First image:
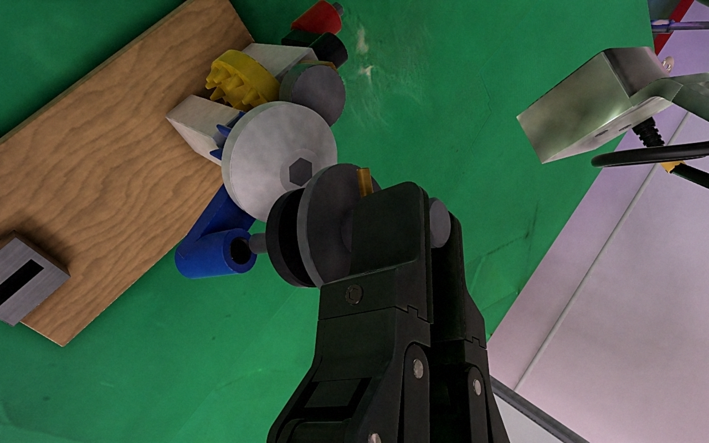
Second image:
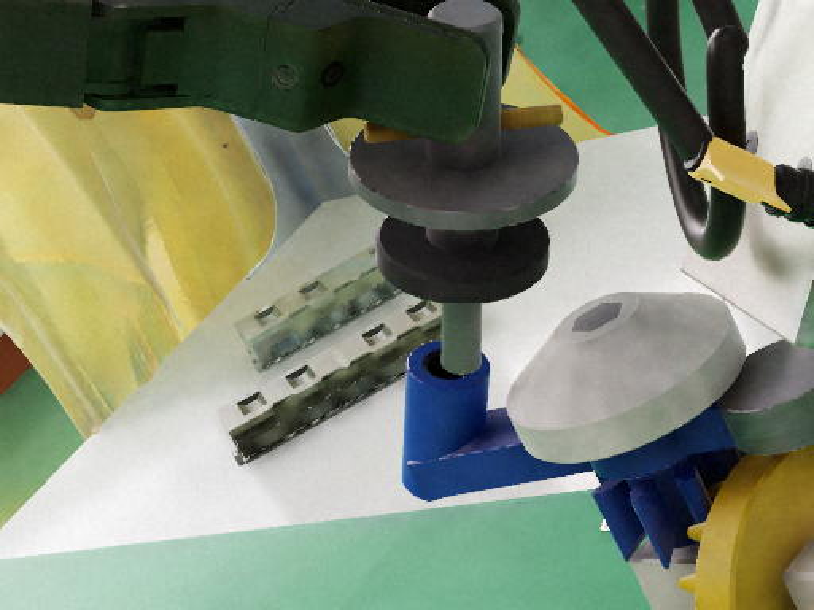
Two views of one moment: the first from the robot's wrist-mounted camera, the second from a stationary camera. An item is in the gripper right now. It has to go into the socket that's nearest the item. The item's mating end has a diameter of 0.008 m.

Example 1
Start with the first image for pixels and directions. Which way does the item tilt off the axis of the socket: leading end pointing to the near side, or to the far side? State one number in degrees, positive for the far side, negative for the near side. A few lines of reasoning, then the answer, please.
If it were straight, the item would be seen about 41° from end-on
It's seen about 39° from end-on
Its rear end leans 41 - 39 = 2° to the near side, so its leading end points to the far side
Final answer: 2
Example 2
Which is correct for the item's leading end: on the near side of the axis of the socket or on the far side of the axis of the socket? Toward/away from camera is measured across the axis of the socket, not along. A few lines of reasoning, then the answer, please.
The first image: leading end at (255, 243), socket at (240, 250)
The second image: leading end at (461, 366), socket at (448, 364)
Let g be the gap along the axis, d the offset away from the first image's camera, and s the offset downward in the first image
s ≈ -1.7 mm
In the first image it looks 5.9 mm out along the axis: 0.64 g + 0.77 d + 0.01 s = 5.9
In the second image it looks -0.2 mm out along the axis: 0.81 g - 0.58 d - 0.1 s = -0.2
Solving: g = 3.2 mm, d = 5.1 mm
Final answer: far side
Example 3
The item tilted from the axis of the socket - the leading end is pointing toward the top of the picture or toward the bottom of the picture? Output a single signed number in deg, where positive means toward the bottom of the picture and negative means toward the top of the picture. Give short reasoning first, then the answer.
Leading end at (255, 243)
50 mm back along its center line: (358, 231)
If it were straight, that would be at (361, 229)
The difference has a component of 1.6 px toward the bottom of the picture
At about 3.17 px/mm, that's 1.6 / 3.17 = 0.5 mm
Its rear end leans asin(0.5 / 50) = 1° that way, so its leading end points toward the top of the picture
Final answer: -1
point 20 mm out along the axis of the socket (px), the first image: (277, 245)
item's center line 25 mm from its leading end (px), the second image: (462, 260)
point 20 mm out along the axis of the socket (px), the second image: (450, 283)
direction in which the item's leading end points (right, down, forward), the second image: [0.00, 0.84, 0.54]
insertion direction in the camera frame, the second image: [-0.01, 0.82, 0.57]
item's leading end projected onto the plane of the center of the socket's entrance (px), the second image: (460, 378)
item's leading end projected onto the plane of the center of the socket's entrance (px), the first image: (250, 244)
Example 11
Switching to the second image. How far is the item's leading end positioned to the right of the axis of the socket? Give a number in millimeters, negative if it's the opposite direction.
2.5
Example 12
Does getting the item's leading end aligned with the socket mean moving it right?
no
